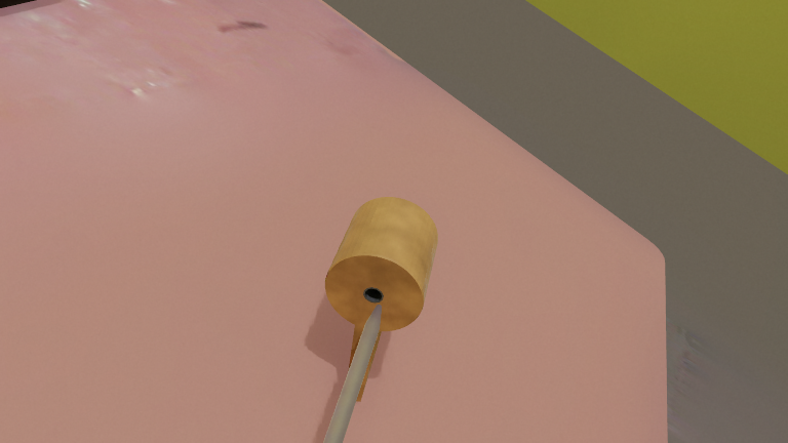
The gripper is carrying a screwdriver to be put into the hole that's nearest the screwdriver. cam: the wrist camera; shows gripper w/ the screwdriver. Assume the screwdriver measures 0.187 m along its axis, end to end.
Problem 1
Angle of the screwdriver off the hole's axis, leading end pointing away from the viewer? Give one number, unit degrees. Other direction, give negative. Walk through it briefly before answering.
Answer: If it were straight, the screwdriver would be seen about 45° from end-on
It's seen about 46° from end-on
Its back end leans 46 - 45 = 1° away from the viewer, so its leading end points toward the viewer
So: -1
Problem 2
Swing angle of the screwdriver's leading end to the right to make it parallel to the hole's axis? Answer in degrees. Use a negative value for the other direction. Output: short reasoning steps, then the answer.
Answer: Leading end at [379, 306]
30 mm back along its center line: [349, 393]
If it were straight, that would be at [351, 391]
The difference has a component of 1.4 px to the left
At about 4.18 px/mm, that's 1.4 / 4.18 = 0.3 mm
Its back end leans asin(0.3 / 30) = 1° that way, so its leading end points to the right
So: -1
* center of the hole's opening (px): [373, 295]
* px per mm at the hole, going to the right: 3.5
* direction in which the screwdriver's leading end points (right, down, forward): [0.21, -0.58, 0.79]
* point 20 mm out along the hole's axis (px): [355, 346]
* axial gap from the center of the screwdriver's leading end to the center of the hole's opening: 3.5 mm
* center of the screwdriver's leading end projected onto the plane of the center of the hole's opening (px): [381, 298]
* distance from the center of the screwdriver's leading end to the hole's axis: 2.6 mm
